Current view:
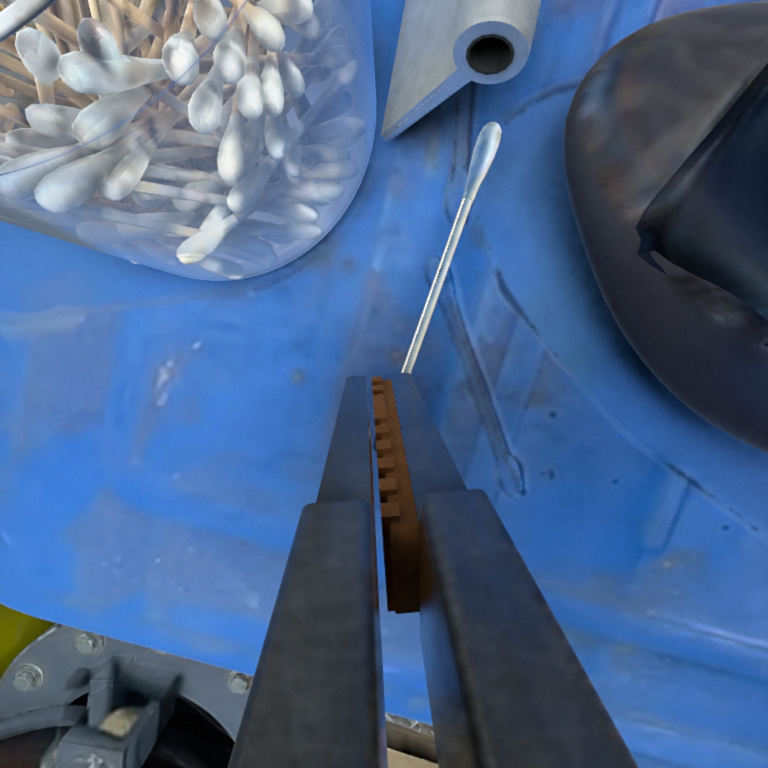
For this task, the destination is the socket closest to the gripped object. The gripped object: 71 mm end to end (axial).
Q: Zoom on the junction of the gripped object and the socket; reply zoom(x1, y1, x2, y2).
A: zoom(310, 0, 690, 380)
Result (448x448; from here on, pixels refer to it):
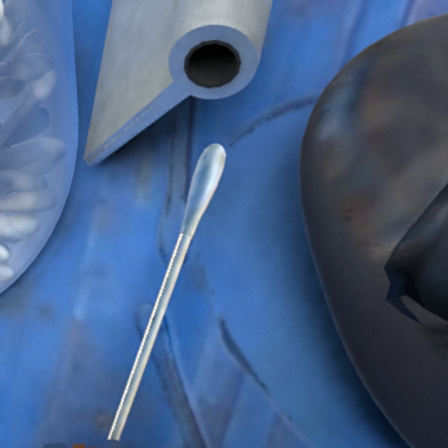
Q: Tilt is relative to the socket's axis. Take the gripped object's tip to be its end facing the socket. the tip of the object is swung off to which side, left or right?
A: right
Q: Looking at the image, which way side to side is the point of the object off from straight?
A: Right
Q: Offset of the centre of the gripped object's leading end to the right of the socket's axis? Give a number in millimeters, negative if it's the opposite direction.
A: 3
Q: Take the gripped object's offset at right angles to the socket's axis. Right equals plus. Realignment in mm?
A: -3 mm
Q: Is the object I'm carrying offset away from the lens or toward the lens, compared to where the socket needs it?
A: It's offset away from the lens.
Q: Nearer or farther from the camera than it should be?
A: farther
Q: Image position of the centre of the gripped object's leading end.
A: (217, 146)
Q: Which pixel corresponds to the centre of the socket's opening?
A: (211, 65)
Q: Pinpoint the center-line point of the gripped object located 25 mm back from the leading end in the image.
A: (165, 293)
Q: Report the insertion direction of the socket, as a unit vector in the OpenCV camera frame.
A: [0.19, -0.97, -0.11]
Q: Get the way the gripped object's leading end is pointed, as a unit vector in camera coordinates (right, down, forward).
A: [0.32, -0.94, -0.13]
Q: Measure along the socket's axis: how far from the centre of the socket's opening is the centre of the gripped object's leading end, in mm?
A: 6 mm
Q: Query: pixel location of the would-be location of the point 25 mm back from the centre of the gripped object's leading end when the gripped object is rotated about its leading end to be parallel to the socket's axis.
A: (184, 298)
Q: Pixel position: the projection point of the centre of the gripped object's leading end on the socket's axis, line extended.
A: (202, 108)
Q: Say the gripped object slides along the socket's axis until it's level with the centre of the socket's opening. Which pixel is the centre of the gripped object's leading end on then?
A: (225, 109)
